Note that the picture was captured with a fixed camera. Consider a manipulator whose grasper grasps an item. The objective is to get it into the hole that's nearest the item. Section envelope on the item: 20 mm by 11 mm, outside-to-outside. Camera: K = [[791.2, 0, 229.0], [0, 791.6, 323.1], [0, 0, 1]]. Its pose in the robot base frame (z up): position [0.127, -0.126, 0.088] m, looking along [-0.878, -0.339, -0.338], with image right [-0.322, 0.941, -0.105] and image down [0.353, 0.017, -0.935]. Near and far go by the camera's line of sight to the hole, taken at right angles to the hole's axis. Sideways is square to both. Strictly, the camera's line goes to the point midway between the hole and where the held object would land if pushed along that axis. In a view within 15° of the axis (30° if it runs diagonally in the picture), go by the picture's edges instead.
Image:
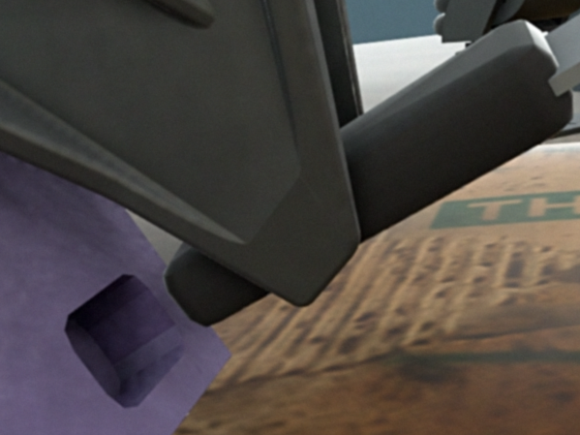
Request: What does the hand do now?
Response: Tilt the item's back end 3° up in the image, pivoting on its leading end. Turn it 10° clockwise, as seen from its back end. Shift the item 1.8 mm down in the image and 8.8 mm closer to the camera. Then guide it straight in.
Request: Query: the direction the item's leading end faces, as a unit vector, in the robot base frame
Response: [-0.01, -0.88, -0.48]
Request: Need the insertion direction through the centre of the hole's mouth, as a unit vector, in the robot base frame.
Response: [0.00, -0.86, -0.52]
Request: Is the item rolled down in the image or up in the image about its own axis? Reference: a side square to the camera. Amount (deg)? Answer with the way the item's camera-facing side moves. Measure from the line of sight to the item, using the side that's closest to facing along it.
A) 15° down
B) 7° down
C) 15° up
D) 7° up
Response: A
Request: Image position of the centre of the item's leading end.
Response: (190, 280)
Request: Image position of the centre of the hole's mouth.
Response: (129, 336)
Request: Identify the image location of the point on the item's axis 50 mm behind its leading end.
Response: (507, 89)
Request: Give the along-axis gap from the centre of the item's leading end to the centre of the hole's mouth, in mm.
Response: 8.4 mm
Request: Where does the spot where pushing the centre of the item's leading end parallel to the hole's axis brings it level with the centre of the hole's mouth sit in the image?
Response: (150, 308)
